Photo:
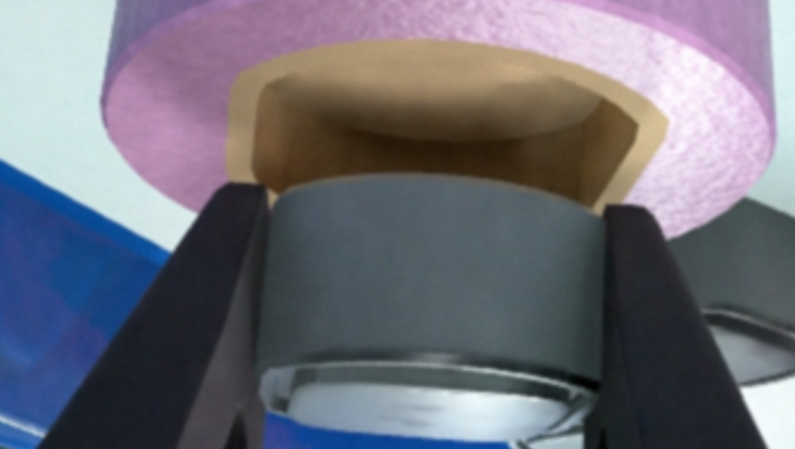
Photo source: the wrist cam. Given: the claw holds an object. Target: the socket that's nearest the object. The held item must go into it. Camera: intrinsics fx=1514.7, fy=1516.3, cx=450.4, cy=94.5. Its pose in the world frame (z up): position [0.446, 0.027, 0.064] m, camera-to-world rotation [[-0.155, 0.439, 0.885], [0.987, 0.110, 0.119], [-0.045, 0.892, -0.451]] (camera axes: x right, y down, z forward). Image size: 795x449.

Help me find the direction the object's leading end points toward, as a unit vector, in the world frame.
[-0.08, 0.00, -1.00]
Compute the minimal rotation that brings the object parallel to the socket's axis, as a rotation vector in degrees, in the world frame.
[0, -5, 0]
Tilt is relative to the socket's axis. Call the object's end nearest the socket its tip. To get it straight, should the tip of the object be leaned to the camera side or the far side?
Lean it 5° to the far side.
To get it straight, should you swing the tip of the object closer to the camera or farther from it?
farther
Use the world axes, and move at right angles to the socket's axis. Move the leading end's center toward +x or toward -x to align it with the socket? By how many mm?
-x, 3 mm
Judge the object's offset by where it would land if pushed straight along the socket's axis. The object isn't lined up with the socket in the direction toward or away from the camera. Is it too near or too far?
Too far
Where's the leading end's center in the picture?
(434, 228)
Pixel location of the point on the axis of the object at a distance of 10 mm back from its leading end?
(426, 362)
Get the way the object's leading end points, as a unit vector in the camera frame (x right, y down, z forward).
[0.05, -0.93, 0.38]
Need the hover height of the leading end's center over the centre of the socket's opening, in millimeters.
5 mm
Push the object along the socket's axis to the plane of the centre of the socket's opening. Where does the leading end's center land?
(437, 169)
